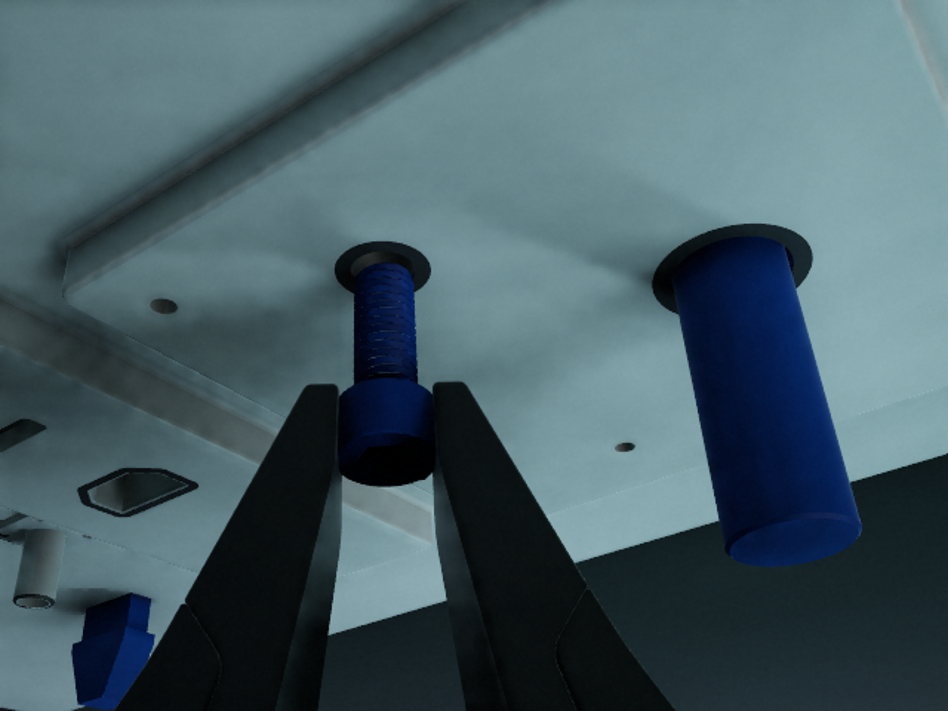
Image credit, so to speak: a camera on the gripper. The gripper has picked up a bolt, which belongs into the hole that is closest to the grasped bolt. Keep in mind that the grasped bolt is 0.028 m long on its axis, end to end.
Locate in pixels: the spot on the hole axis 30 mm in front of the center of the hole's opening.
(384, 470)
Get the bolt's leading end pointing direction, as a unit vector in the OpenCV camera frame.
[-0.07, -0.80, 0.60]
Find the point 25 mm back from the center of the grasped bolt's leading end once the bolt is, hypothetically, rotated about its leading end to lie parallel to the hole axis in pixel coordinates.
(385, 446)
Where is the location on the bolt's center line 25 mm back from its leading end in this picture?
(386, 438)
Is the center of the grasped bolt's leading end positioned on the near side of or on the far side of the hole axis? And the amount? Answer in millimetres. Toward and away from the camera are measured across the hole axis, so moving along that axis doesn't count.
0 mm
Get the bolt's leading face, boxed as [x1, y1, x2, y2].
[354, 262, 413, 301]
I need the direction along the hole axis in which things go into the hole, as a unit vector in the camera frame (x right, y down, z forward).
[-0.05, -0.84, 0.54]
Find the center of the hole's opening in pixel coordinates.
(382, 271)
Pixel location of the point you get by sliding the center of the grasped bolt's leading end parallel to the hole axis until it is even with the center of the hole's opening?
(383, 272)
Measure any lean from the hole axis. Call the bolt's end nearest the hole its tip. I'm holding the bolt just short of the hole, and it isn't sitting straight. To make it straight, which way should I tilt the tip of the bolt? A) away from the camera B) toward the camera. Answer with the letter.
B
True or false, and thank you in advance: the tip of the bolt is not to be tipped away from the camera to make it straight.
True
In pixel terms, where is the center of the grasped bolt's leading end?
(384, 282)
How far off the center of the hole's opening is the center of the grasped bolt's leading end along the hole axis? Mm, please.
2 mm
